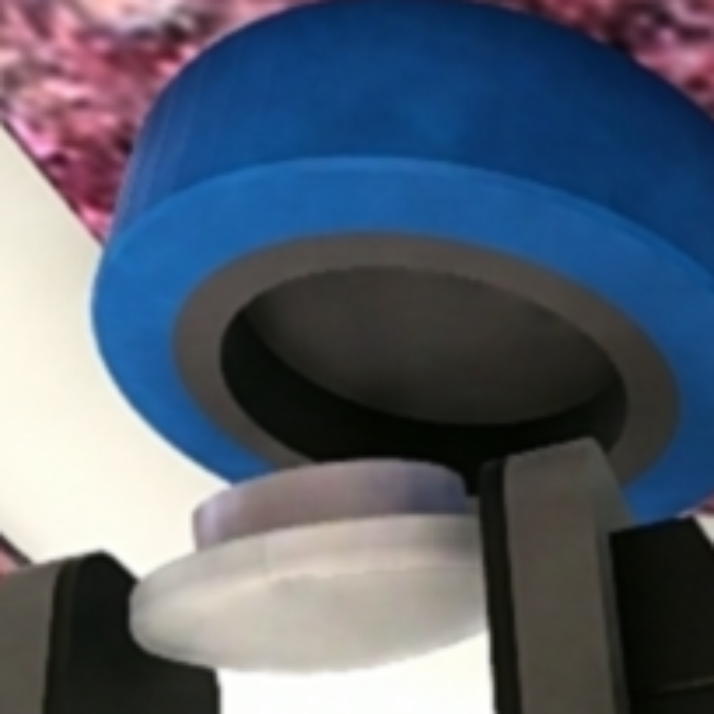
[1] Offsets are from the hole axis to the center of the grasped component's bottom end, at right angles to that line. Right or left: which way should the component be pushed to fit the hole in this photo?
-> It should be pushed to the right.
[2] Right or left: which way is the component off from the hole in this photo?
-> It's off to the left.
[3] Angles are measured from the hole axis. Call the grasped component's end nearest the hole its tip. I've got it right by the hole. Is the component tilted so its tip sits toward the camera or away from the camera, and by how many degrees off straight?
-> Tip toward the camera, 11°
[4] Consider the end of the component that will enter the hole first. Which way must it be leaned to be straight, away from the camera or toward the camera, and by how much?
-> Away from the camera, 11°
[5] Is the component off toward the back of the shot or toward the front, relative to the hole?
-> Toward the front
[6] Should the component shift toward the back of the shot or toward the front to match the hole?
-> Toward the back
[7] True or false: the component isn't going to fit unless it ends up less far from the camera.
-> False
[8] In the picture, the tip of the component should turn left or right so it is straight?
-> right
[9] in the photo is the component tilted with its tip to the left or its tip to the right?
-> left
